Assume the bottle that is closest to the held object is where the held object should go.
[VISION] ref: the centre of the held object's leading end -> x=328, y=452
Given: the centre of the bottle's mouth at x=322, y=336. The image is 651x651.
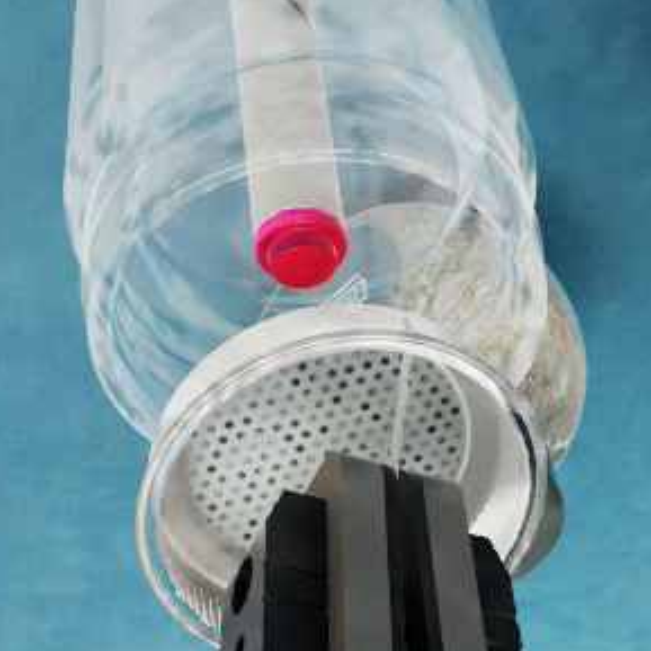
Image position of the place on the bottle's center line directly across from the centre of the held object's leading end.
x=329, y=389
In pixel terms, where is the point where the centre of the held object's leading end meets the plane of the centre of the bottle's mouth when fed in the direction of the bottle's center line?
x=321, y=399
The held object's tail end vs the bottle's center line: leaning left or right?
Right
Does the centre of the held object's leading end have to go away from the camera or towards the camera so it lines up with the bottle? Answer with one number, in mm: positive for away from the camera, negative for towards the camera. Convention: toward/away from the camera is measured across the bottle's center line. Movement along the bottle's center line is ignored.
-11.3
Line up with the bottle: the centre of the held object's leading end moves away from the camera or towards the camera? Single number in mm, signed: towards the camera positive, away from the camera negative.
11.3
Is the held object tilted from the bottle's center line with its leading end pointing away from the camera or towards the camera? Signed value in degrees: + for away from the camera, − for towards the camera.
12
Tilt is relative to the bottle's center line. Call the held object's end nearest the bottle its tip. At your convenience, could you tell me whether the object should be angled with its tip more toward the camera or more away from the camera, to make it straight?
Toward
